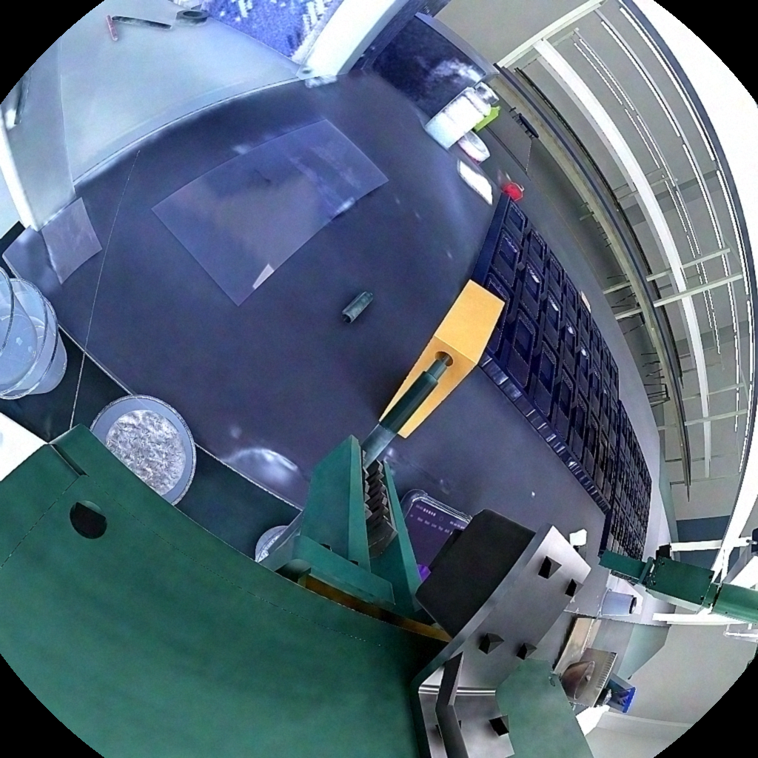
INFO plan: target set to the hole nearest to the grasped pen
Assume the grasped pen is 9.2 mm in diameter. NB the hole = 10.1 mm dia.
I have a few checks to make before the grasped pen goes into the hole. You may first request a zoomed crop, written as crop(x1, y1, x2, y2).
crop(390, 310, 500, 420)
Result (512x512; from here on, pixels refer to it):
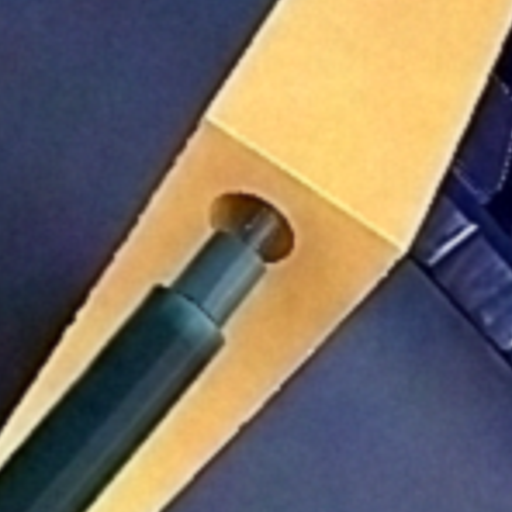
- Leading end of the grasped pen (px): (272, 212)
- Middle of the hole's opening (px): (251, 228)
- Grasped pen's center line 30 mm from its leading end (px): (84, 440)
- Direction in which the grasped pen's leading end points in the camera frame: [0.65, -0.74, 0.16]
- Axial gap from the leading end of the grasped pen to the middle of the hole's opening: 5 mm
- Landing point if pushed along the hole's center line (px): (291, 180)
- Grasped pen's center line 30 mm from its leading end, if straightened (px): (144, 431)
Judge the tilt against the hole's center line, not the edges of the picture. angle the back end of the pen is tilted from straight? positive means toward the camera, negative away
-21°
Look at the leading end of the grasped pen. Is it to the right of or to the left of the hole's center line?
Right
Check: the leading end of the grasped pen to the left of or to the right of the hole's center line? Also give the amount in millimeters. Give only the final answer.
Right, 1 mm
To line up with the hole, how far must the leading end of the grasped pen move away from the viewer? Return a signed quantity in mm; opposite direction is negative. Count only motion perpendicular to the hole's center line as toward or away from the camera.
10
